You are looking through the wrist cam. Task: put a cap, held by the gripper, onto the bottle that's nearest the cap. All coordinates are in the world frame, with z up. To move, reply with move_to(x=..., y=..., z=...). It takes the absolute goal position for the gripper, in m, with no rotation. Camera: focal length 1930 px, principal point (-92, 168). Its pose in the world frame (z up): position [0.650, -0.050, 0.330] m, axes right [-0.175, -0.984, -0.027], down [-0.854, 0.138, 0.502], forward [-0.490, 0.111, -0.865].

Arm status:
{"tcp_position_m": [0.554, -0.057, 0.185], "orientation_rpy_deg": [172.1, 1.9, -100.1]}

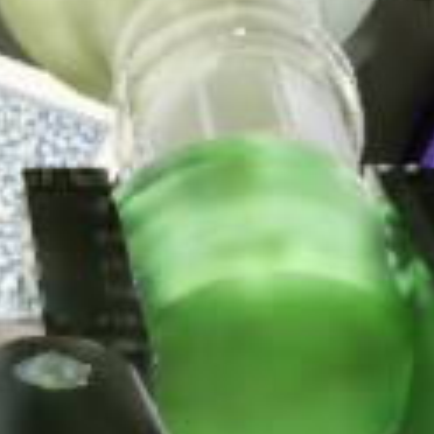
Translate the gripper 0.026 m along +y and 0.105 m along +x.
move_to(x=0.659, y=-0.031, z=0.185)

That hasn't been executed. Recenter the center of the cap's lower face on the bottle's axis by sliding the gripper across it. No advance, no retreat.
move_to(x=0.551, y=-0.060, z=0.185)
